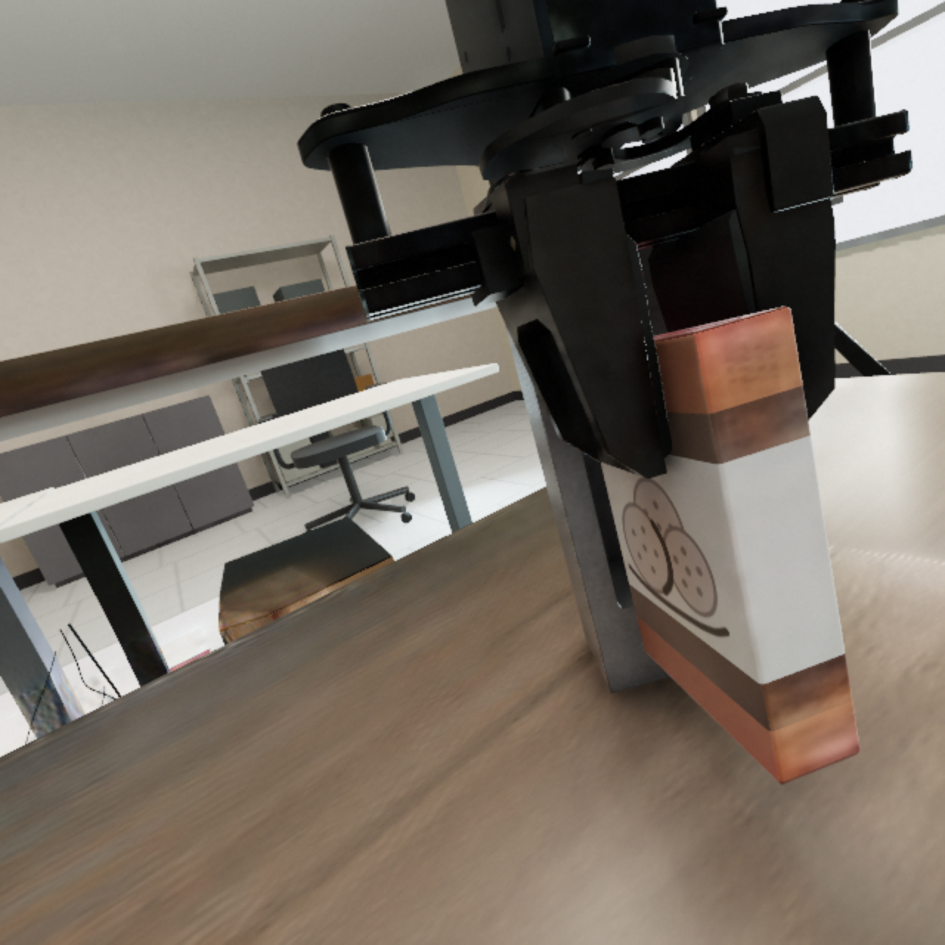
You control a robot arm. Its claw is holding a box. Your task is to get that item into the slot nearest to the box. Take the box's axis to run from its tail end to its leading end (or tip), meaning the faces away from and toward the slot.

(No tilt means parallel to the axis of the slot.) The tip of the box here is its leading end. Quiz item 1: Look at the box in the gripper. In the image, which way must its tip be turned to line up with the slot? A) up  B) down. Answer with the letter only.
A

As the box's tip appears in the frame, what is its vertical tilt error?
Tip tilted down

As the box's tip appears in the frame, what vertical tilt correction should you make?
Tip tilted up

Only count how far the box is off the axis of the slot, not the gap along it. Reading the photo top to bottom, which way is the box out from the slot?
Toward the bottom

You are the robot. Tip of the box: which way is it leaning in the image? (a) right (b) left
b

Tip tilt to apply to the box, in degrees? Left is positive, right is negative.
-6.9°

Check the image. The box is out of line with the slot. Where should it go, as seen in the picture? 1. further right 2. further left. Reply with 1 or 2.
2

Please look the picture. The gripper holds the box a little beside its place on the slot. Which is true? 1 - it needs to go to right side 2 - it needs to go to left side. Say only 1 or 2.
2
